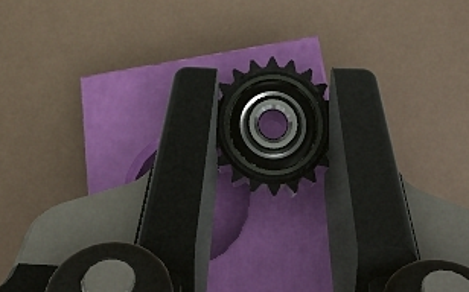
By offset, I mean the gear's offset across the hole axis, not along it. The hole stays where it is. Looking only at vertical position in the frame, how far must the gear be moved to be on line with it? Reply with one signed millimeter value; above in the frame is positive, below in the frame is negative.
-8.4 mm
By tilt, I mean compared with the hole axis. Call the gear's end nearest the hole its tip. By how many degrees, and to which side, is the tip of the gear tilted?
4.8° to the left
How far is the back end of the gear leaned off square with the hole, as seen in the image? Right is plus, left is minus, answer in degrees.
4.8°
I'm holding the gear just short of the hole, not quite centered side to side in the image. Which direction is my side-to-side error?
Rightward.
